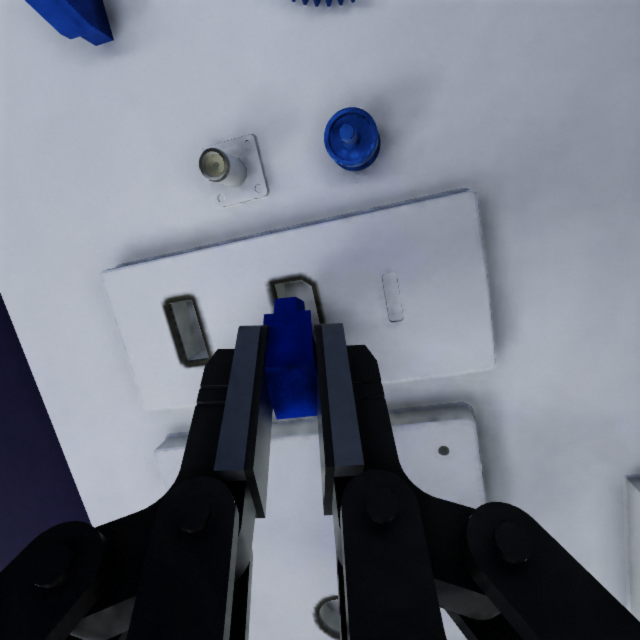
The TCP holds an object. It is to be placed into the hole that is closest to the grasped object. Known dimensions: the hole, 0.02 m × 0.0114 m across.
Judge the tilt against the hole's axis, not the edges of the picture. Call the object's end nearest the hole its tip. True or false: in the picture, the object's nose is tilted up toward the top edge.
True

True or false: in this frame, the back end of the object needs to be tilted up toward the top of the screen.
True

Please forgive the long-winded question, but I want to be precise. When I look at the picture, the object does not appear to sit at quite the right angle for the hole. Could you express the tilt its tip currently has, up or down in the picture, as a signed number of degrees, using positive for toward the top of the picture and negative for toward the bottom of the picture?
+28°

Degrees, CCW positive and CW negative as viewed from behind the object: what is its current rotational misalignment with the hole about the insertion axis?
-8°

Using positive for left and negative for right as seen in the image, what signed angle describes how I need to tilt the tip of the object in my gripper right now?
-12°

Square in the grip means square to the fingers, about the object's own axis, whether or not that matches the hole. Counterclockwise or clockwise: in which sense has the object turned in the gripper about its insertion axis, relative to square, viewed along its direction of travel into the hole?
Counterclockwise

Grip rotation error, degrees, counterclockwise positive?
+6°
